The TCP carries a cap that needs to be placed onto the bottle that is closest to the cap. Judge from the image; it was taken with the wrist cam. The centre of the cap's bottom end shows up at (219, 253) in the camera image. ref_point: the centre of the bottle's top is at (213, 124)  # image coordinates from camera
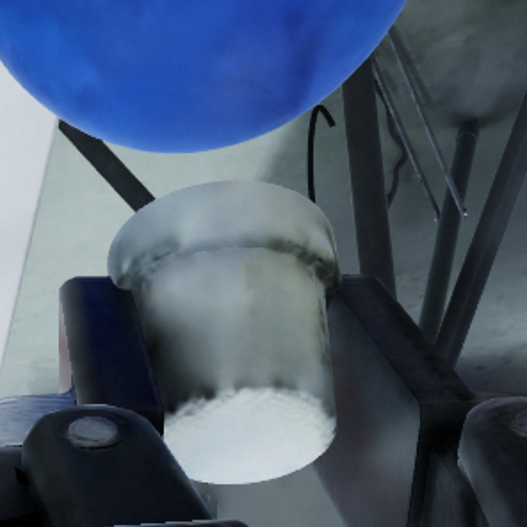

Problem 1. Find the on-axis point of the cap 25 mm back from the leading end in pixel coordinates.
(243, 441)
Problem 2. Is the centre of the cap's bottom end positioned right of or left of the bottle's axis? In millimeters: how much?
Left, 0.3 mm
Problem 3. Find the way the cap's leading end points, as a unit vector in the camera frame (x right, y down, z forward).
[-0.01, -0.83, 0.55]
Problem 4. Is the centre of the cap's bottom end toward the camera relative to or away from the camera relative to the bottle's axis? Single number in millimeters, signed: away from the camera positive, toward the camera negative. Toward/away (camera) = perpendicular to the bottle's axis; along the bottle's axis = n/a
-1.6
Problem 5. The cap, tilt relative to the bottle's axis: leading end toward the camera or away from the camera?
Away
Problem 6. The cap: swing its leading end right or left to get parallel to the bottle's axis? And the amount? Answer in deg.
Right, 3°
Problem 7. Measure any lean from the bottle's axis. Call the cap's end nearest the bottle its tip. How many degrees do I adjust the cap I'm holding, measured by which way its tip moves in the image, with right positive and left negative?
3°
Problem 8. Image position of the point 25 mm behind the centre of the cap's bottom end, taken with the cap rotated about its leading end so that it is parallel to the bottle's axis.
(232, 464)
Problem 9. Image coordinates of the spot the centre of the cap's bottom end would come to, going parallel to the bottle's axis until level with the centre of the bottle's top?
(210, 117)
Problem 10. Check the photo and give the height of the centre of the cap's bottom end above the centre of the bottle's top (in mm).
17.6 mm
